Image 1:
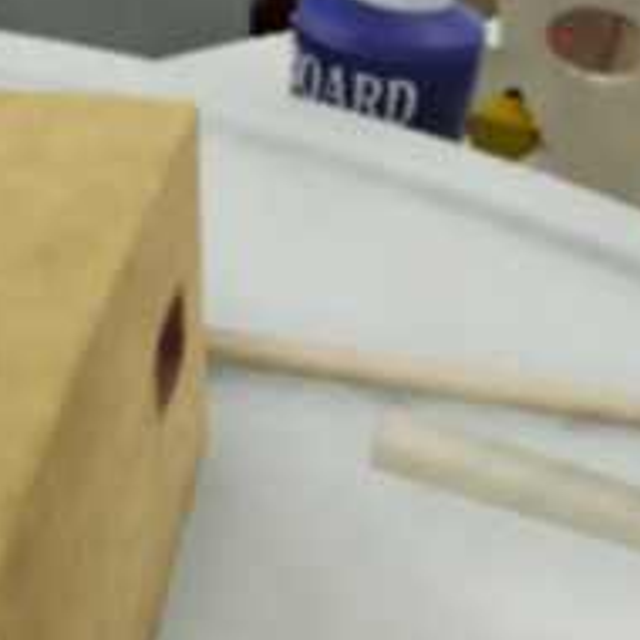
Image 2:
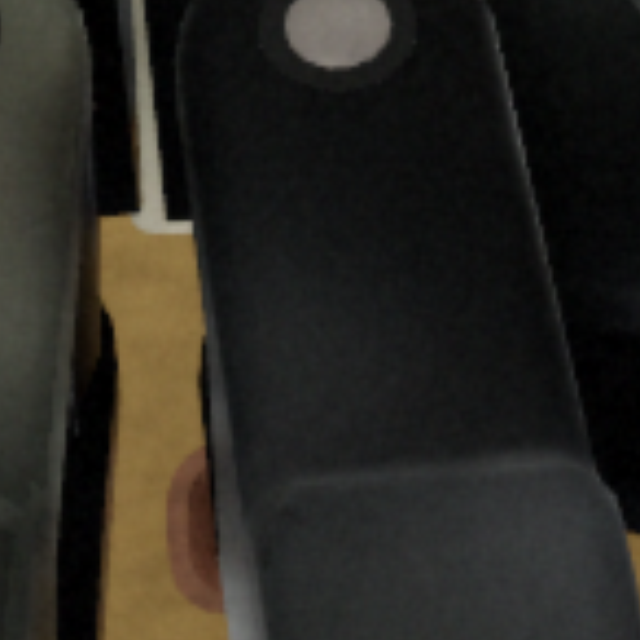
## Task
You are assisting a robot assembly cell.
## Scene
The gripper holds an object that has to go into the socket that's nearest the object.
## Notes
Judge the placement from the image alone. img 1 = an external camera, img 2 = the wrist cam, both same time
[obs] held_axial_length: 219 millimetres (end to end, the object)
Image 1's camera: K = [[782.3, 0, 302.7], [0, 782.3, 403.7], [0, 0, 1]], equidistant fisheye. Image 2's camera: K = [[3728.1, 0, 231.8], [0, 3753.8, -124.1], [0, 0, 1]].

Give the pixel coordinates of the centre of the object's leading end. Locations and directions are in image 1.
(377, 436)
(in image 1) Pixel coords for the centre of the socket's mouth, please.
(170, 352)
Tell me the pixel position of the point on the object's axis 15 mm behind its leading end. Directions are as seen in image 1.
(511, 478)
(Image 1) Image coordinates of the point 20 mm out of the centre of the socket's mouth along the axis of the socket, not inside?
(366, 382)
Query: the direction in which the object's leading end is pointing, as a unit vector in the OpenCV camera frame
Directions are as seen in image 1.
[-0.94, -0.30, 0.16]
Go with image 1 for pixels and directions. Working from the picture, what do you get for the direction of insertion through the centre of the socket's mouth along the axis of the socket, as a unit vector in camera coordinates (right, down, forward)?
[-0.99, -0.15, 0.03]
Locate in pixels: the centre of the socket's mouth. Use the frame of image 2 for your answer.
(270, 516)
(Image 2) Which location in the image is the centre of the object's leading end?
(179, 195)
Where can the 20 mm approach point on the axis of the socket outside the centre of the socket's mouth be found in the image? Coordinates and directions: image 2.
(193, 325)
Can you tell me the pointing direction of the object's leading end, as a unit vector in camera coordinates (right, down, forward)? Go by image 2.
[0.03, 0.70, 0.72]
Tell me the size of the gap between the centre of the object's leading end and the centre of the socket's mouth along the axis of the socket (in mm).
22.3
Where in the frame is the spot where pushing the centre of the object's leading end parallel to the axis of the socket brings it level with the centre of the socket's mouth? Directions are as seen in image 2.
(263, 411)
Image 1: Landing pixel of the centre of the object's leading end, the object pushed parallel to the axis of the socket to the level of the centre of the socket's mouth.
(173, 404)
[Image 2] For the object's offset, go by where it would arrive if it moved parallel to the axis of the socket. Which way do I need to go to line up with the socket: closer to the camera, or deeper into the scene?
Closer to the camera.
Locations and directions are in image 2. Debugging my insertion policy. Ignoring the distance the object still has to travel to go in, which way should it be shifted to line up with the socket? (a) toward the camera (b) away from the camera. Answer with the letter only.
a
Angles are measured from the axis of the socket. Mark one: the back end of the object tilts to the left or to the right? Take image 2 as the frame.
right
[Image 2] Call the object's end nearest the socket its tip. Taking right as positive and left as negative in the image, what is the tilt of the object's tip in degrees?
-11.0°
